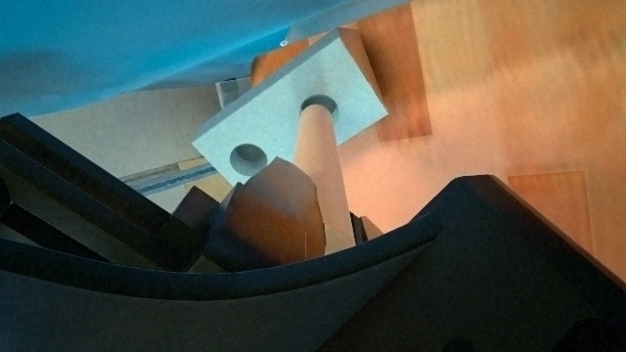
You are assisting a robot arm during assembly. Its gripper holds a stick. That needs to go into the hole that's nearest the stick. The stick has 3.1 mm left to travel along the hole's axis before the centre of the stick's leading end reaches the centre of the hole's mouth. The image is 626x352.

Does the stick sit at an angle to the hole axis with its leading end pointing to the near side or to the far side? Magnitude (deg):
9.7° to the far side
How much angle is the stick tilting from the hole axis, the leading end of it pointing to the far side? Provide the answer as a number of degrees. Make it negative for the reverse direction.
9.7
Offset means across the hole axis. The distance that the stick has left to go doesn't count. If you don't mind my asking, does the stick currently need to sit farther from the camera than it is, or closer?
closer
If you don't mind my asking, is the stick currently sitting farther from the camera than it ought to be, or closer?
farther
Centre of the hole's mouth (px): (319, 113)
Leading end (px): (315, 120)
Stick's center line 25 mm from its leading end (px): (316, 134)
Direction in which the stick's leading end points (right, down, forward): [0.00, -0.37, 0.93]
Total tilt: 9.7°
